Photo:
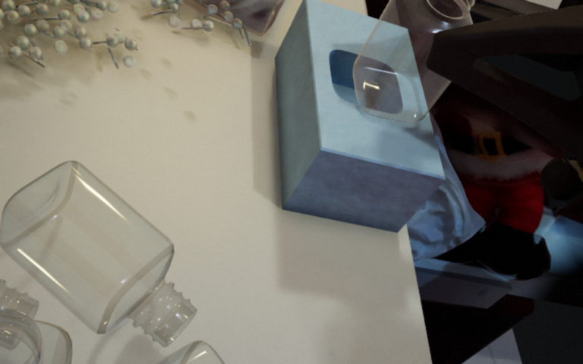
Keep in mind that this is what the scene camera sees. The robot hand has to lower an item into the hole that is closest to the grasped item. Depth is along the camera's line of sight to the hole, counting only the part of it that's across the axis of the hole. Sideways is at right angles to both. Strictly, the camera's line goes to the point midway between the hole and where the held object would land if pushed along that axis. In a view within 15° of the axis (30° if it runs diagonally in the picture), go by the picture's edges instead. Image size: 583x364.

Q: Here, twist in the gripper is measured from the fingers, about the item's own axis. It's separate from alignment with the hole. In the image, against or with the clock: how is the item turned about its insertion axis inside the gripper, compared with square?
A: against the clock
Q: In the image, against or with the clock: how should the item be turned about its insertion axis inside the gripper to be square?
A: with the clock
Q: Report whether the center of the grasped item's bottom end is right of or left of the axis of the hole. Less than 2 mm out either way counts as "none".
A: Right
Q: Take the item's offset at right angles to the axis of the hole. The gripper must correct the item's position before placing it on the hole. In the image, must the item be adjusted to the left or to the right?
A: To the left
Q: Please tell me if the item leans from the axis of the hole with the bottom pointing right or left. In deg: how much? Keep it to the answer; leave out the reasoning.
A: Right, 1°
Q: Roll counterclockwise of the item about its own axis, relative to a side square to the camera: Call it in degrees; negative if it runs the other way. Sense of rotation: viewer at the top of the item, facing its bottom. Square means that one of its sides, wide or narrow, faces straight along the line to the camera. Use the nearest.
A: 32
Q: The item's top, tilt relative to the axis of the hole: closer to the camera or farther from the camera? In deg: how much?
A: Closer, 5°
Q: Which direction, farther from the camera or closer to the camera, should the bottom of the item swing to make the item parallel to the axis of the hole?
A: Closer
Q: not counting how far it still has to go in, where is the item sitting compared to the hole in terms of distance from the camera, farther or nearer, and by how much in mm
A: nearer, 2 mm
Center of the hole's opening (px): (365, 81)
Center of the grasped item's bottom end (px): (385, 94)
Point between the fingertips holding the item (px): (424, 22)
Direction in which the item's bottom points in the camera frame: [-0.32, 0.56, 0.77]
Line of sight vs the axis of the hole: 56°
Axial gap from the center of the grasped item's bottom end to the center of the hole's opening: 1 mm
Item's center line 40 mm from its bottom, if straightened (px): (439, 16)
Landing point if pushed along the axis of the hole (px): (383, 97)
